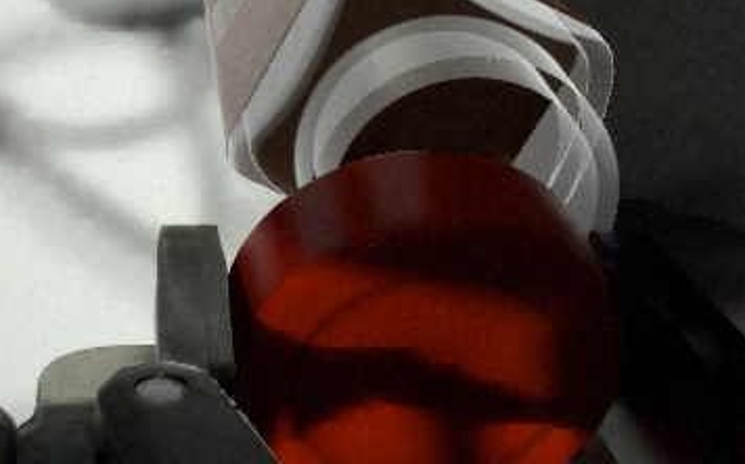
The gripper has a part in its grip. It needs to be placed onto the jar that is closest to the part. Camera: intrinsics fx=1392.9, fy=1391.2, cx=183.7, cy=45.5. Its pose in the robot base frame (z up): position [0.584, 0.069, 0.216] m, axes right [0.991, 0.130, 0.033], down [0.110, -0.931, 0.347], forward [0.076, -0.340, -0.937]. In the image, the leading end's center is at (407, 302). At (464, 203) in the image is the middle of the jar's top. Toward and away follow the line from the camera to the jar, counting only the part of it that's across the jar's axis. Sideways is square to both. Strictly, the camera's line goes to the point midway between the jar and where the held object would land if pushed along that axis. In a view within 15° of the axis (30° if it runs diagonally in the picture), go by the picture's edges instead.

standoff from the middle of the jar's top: 8 mm
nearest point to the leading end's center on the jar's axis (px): (478, 233)
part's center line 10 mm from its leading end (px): (423, 361)
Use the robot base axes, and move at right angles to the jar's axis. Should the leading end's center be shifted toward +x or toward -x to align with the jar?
+x
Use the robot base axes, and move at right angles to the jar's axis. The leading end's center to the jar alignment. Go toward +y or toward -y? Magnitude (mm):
+y, 10 mm
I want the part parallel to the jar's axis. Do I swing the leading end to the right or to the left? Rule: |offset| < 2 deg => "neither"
left
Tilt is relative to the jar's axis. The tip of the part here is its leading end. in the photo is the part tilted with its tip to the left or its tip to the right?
right
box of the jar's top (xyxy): [308, 57, 619, 339]
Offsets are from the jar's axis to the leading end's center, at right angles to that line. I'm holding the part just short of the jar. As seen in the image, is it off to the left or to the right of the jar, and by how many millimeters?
To the left, 11 mm
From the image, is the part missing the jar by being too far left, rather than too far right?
Yes
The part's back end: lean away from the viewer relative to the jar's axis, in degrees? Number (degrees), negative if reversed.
9
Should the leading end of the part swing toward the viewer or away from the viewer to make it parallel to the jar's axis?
away
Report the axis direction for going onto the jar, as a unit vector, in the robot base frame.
[0.00, 0.00, -1.00]
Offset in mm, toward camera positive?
-5 mm
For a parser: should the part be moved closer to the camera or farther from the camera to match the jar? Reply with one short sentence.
It should be moved closer to the camera.
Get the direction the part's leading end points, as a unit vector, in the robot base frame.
[-0.02, 0.17, -0.99]
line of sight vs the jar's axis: 30 deg
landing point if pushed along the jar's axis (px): (396, 269)
